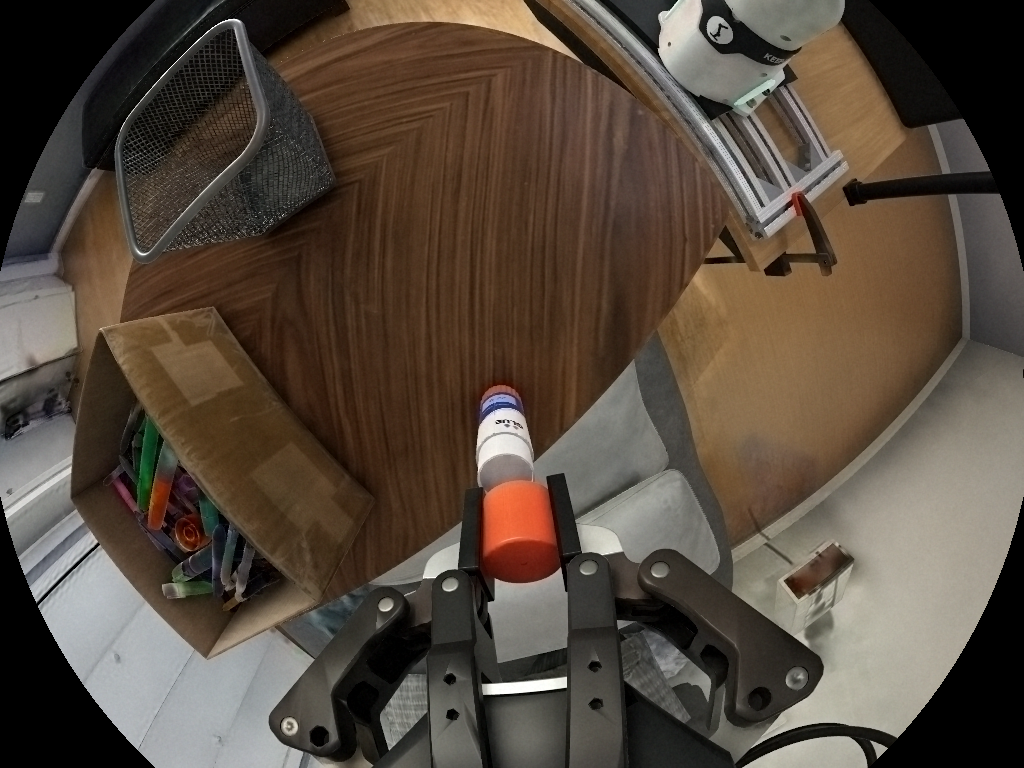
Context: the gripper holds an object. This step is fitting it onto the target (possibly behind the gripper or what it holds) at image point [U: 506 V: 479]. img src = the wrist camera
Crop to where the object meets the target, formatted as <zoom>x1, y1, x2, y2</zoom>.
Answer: <zoom>410, 420, 600, 610</zoom>
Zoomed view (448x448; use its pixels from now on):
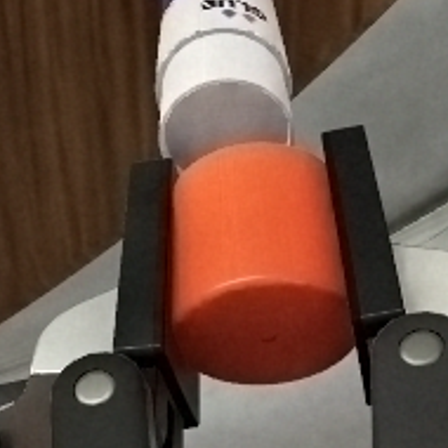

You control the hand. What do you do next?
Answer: Tilt the object's back end 13° toward the camera, pivoting on its leading end. Shift the object 3.7 mm left and 3.7 mm toward the camera. Then guide it straight on.

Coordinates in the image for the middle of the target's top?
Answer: [227, 139]

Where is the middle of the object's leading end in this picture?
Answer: [256, 203]

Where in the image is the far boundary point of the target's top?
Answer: [232, 195]

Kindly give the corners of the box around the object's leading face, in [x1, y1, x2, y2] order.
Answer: [170, 141, 341, 256]

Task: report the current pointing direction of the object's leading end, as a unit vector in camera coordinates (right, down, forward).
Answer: [-0.05, -0.46, 0.89]

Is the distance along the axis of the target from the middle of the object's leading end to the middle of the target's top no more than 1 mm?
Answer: no

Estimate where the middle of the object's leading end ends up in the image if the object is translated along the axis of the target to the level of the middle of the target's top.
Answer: [250, 156]

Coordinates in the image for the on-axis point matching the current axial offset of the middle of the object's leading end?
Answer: [230, 185]
